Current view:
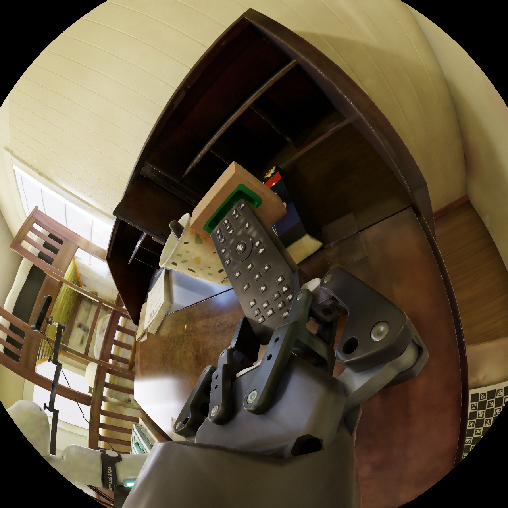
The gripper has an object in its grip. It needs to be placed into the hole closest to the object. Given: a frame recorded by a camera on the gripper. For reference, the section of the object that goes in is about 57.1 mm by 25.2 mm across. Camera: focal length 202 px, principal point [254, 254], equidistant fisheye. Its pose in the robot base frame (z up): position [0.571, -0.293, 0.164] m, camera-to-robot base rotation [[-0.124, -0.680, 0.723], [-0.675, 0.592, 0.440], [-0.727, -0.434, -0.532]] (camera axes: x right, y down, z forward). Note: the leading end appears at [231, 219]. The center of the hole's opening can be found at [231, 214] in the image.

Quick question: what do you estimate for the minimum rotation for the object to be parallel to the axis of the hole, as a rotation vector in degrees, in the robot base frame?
[0, 19, -5]
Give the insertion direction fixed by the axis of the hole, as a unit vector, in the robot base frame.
[1.00, 0.00, 0.00]
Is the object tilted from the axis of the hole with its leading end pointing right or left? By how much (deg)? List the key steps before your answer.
Leading end at [231, 219]
50 mm back along its center line: [250, 252]
If it were straight, that would be at [234, 249]
The difference has a component of 16.2 px right
At about 1.07 px/mm, that's 16.2 / 1.07 = 15.1 mm
Its rear end leans asin(15.1 / 50) = 18° that way, so its leading end points left
Answer: 18° left
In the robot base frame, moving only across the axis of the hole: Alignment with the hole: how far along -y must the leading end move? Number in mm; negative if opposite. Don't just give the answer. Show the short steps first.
Move right ≈ 0.2 mm, along [0.00, -0.68, -0.74]
Move to the far side ≈ 0.0 mm, along [0.00, 0.74, -0.68]
y: 0.2 × -0.68 + 0.0 × 0.74 = -0.1 mm
Answer: 0.1
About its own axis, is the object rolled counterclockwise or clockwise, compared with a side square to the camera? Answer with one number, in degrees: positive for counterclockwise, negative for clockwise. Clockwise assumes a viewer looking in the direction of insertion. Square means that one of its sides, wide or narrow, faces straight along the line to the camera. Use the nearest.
26
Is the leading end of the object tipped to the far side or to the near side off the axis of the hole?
near side
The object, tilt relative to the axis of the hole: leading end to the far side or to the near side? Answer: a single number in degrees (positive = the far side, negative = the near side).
-9
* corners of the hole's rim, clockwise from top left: [239, 188], [258, 203], [225, 237], [206, 225]
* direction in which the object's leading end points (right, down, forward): [-0.42, -0.73, 0.55]
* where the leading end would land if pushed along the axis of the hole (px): [231, 214]
